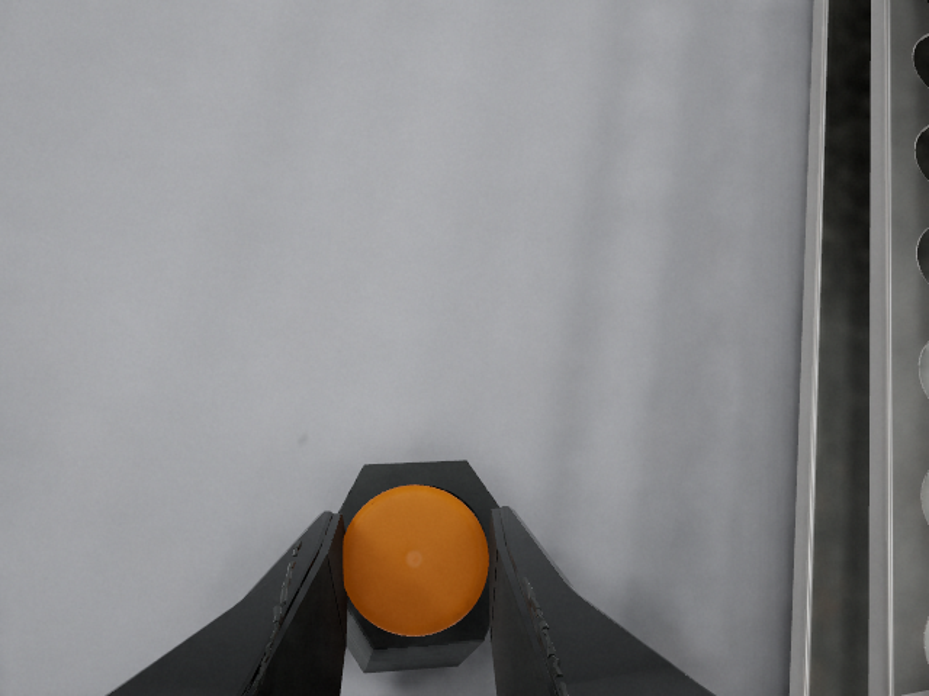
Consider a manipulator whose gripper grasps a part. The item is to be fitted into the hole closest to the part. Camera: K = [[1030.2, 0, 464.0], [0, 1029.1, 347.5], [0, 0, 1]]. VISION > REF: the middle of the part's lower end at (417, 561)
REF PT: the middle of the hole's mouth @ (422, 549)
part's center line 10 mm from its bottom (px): (414, 559)
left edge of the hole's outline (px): (354, 547)
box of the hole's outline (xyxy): [354, 484, 488, 618]
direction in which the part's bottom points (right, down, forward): [0.00, 0.24, 0.97]
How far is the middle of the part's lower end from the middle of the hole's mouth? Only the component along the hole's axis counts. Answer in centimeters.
Hard to tell when looking along the axis: roughly 1.10 to 2.90 cm. A look from the side would help.
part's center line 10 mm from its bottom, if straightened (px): (424, 546)
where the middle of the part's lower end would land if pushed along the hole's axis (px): (408, 581)
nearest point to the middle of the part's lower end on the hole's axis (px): (432, 527)
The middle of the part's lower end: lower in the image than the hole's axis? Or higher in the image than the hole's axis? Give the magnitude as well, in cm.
lower, 0.52 cm
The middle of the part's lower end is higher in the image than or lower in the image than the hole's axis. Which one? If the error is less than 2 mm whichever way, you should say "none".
lower
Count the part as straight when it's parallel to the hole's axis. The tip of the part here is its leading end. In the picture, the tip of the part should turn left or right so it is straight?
left
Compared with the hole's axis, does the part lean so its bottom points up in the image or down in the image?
up
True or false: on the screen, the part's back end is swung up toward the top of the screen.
False
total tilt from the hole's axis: 13.1°
